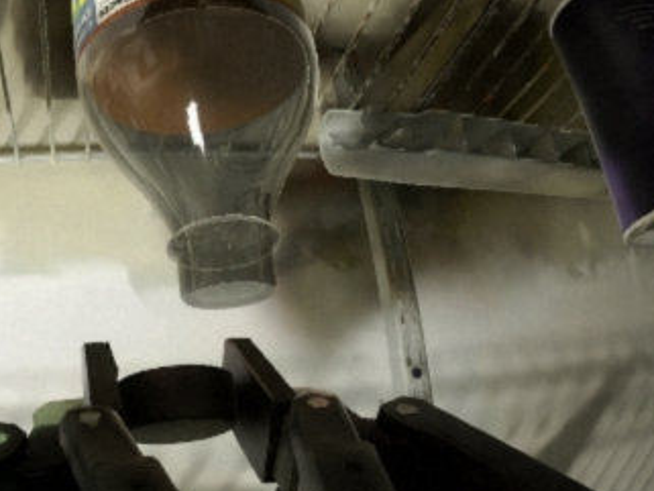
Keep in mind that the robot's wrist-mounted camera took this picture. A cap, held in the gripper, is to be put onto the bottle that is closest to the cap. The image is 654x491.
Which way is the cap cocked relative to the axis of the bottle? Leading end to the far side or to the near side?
far side

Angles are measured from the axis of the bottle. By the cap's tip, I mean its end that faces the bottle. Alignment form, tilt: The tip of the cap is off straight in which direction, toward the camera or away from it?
The tip is off straight by 7° away from the camera.

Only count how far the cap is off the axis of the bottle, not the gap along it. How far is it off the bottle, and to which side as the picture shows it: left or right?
15.6 mm to the left

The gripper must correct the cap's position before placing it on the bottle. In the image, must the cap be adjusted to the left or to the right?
To the right

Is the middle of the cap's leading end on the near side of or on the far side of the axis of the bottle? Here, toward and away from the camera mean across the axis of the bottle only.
far side

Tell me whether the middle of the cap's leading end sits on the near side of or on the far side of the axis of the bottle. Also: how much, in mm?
6.9 mm to the far side

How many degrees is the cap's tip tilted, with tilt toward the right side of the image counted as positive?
-2°

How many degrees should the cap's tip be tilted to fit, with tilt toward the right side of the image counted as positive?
2°

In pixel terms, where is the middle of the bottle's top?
x=229, y=296

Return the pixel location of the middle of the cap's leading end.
x=173, y=383

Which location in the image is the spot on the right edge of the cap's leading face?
x=233, y=376

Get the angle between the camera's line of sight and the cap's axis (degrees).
74

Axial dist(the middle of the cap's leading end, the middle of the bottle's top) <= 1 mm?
no

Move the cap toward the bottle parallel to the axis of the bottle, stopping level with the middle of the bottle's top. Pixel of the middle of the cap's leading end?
x=168, y=310
